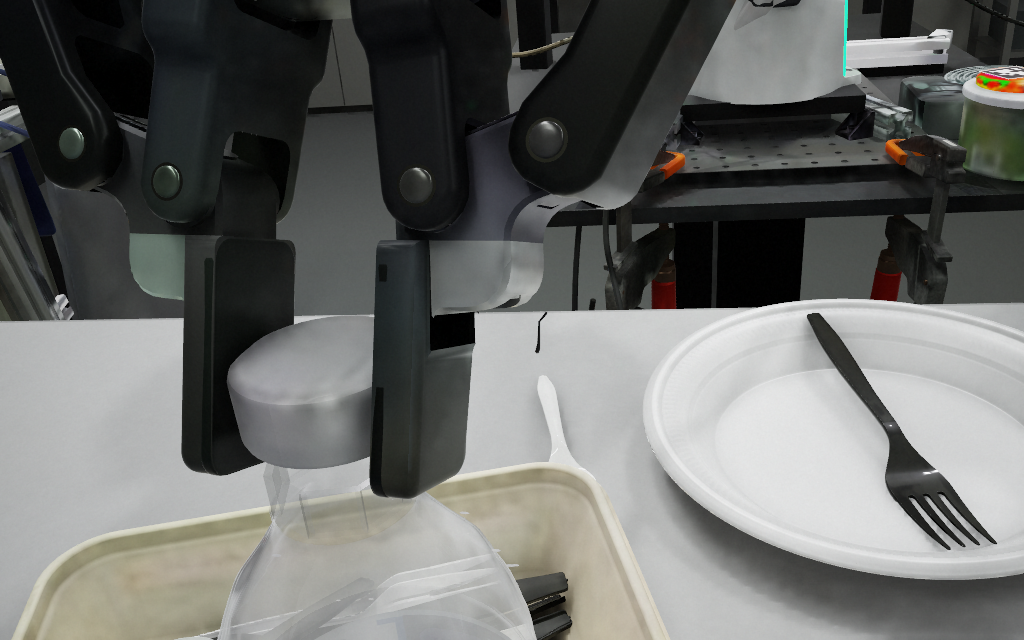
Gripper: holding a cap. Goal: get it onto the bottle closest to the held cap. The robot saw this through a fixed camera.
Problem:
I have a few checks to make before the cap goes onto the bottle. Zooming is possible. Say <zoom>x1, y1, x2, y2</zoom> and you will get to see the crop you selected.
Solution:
<zoom>210, 270, 500, 560</zoom>
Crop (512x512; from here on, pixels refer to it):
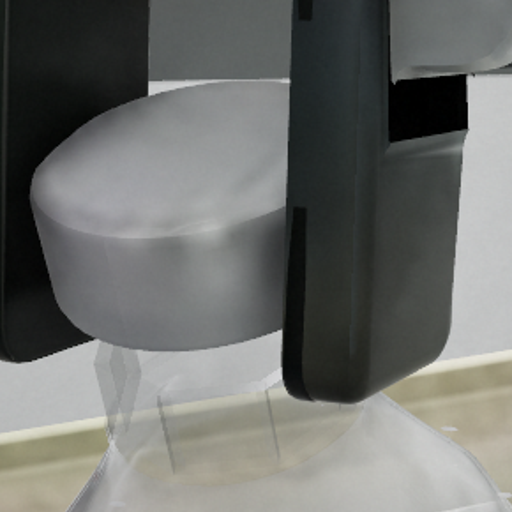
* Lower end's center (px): (219, 262)
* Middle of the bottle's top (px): (224, 320)
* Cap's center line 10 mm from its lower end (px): (199, 168)
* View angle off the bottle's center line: 56.6°
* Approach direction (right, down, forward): [0.08, 0.89, 0.45]
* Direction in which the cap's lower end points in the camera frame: [0.09, 0.89, 0.44]
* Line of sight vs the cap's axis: 59.5°
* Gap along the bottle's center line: 5 mm
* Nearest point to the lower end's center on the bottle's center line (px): (215, 274)
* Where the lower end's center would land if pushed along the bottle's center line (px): (228, 308)
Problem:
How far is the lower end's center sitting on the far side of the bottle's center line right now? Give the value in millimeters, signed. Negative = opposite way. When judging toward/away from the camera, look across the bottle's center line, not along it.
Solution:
2
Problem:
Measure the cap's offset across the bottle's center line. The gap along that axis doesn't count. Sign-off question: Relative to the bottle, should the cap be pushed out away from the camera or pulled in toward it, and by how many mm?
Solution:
In toward the camera, 2 mm
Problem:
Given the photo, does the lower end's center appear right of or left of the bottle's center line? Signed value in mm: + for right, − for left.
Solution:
1
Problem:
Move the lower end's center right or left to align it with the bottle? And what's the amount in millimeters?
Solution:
Left, 1 mm
